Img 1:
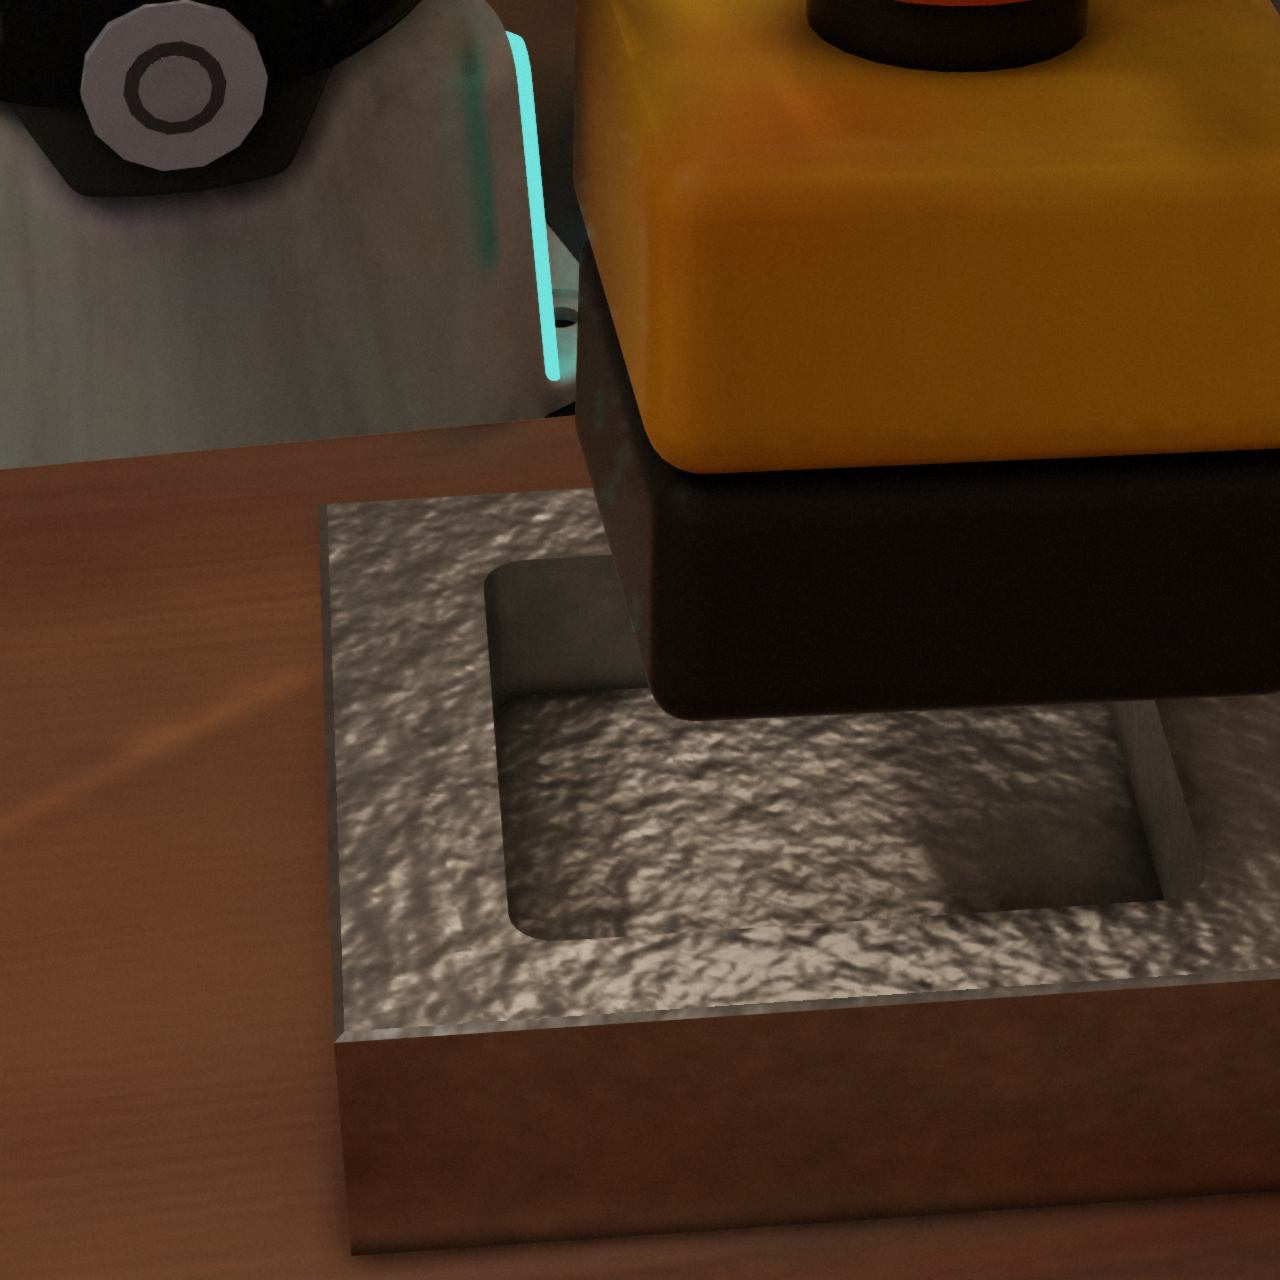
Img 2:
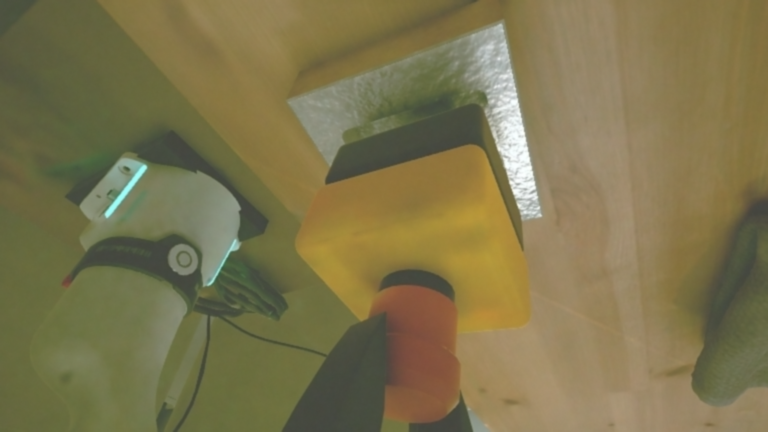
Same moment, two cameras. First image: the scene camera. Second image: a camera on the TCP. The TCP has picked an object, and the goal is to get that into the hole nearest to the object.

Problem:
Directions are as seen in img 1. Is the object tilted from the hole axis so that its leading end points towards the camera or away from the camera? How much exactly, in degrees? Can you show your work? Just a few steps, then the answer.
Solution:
Leading end at [921, 561]
50 mm back along its center line: [952, 154]
If it were straight, that would be at [927, 171]
The difference has a component of 19.5 px away from the camera
At about 4.36 px/mm, that's 19.5 / 4.36 = 4.5 mm
Its rear end leans asin(4.5 / 50) = 5° that way, so its leading end points towards the camera
=> Towards, 5°
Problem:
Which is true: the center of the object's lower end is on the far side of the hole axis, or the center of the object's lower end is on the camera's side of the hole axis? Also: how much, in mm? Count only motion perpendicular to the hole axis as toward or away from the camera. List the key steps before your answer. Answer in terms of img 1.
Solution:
Img 1: leading end at [921, 561], hole at [825, 720]
Img 2: leading end at [432, 181], hole at [431, 168]
Let g be the gap along the axis, d the offset away from img 1's camera, and s the offset to the right in img 1
s ≈ 10.9 mm
In img 1 it looks 18.0 mm out along the axis: 0.82 g + 0.58 d - 0.01 s = 18.0
In img 2 it looks 0.7 mm across the axis (right is positive): -0.98 d - 0.2 s = 0.7
Solving: g = 24.2 mm, d = -2.9 mm
=> Camera's side, 2.9 mm
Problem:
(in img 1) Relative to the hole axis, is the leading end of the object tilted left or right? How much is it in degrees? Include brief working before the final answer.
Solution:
Leading end at [921, 561]
50 mm back along its center line: [952, 154]
If it were straight, that would be at [927, 171]
The difference has a component of 24.7 px right
At about 9.3 px/mm, that's 24.7 / 9.3 = 2.7 mm
Its rear end leans asin(2.7 / 50) = 3° that way, so its leading end points left
=> Left, 3°
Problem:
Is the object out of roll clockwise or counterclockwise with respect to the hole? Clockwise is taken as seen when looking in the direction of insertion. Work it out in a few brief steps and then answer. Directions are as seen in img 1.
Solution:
Across its leading end, its midline runs from [614, 573] to [1222, 550]
Matched to the hole, that would run from [611, 564] to [1227, 559]
So it's rolled about 4° counterclockwise
=> Counterclockwise
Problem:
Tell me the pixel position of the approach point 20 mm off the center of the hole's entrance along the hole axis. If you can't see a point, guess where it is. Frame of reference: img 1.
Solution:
[826, 578]
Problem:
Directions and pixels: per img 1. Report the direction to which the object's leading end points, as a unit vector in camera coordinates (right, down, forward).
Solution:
[-0.03, 0.87, 0.49]
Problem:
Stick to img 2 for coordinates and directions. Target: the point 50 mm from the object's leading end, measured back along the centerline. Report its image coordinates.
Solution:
[419, 258]
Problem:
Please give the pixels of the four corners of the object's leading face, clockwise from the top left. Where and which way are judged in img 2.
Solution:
[338, 144], [480, 98], [521, 217], [399, 240]
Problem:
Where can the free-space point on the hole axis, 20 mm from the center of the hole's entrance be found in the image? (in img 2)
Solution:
[430, 192]
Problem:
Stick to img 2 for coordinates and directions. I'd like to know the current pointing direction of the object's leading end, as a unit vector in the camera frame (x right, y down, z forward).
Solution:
[0.19, -0.69, 0.69]
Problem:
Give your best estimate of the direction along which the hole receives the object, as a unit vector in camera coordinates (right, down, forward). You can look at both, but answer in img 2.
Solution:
[0.09, -0.72, 0.69]
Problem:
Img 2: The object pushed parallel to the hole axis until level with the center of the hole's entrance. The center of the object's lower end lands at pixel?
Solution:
[432, 152]
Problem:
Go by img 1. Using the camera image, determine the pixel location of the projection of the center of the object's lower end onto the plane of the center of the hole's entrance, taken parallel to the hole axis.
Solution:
[918, 735]
